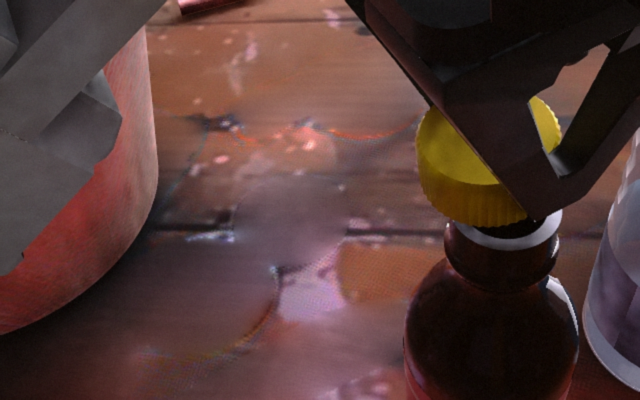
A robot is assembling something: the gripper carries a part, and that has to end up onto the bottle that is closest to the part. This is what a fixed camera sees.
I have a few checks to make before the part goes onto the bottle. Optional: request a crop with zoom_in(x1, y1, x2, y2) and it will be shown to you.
zoom_in(350, 30, 640, 320)
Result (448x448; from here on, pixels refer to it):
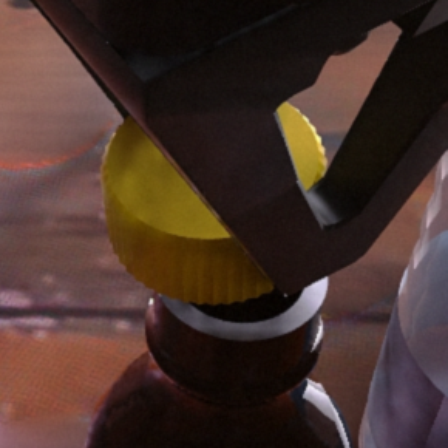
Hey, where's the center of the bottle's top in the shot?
(239,271)
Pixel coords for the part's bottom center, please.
(212,219)
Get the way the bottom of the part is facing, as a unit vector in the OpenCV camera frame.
[0.20, 0.59, 0.78]
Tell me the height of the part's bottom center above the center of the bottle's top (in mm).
4.4 mm
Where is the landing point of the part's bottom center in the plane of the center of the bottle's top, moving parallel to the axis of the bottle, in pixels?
(210,238)
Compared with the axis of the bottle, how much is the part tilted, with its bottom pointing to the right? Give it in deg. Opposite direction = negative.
3.9
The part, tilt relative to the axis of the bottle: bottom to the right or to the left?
right
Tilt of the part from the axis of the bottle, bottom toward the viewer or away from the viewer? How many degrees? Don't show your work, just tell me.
away, 4.3 deg
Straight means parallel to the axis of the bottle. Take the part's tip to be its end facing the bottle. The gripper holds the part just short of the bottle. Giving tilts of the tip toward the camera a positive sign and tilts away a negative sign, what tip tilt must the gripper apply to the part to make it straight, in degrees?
+4.3°
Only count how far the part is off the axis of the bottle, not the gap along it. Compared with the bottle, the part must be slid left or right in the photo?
Right
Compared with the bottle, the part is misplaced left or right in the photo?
Left
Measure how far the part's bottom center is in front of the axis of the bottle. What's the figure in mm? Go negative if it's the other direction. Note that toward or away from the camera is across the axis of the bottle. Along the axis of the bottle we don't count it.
-6.1
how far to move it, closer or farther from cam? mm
closer, 6.1 mm
